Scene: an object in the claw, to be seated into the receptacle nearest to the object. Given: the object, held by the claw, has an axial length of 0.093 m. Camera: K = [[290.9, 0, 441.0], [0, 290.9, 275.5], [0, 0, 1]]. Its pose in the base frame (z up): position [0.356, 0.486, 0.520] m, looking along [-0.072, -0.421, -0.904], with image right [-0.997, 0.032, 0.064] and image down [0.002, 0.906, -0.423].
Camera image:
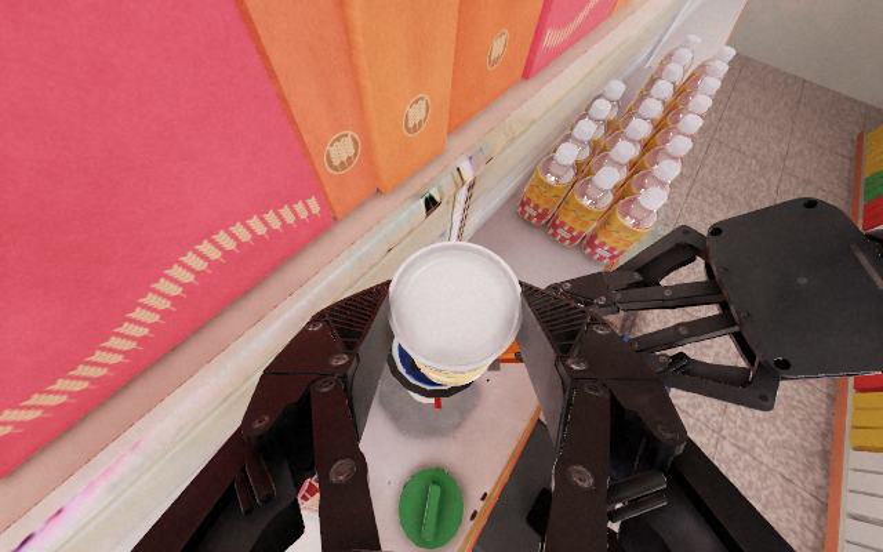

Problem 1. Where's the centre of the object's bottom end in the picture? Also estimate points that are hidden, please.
(452, 342)
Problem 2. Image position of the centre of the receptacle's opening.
(436, 341)
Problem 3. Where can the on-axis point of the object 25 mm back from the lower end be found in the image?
(452, 334)
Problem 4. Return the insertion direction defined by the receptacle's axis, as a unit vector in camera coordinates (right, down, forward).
[-0.06, 0.42, 0.90]
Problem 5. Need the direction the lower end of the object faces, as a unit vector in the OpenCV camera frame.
[0.02, 0.41, 0.91]
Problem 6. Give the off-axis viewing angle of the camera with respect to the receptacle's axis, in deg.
13
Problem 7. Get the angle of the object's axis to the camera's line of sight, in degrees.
12
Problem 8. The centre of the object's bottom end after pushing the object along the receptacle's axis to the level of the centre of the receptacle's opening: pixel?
(451, 343)
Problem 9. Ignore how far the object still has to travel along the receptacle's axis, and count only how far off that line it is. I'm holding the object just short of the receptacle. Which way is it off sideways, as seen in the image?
Right.
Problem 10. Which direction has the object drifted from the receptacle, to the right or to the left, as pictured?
It has drifted to the right.
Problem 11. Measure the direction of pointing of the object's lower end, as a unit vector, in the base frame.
[-0.09, -0.01, -1.00]
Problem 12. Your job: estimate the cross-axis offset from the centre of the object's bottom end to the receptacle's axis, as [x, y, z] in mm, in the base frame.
[11.6, -1.2, 0.0]
